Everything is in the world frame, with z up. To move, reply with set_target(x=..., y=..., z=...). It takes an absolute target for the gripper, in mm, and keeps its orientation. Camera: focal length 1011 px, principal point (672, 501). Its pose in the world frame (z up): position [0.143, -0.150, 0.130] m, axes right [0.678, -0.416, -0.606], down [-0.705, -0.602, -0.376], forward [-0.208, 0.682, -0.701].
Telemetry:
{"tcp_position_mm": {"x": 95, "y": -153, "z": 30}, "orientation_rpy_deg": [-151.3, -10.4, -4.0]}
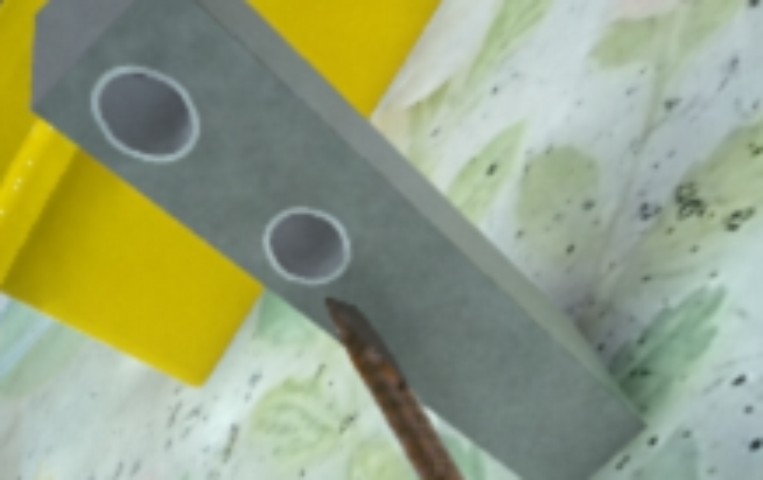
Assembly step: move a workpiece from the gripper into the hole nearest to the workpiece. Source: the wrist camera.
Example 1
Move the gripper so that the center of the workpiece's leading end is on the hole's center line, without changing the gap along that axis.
set_target(x=99, y=-153, z=37)
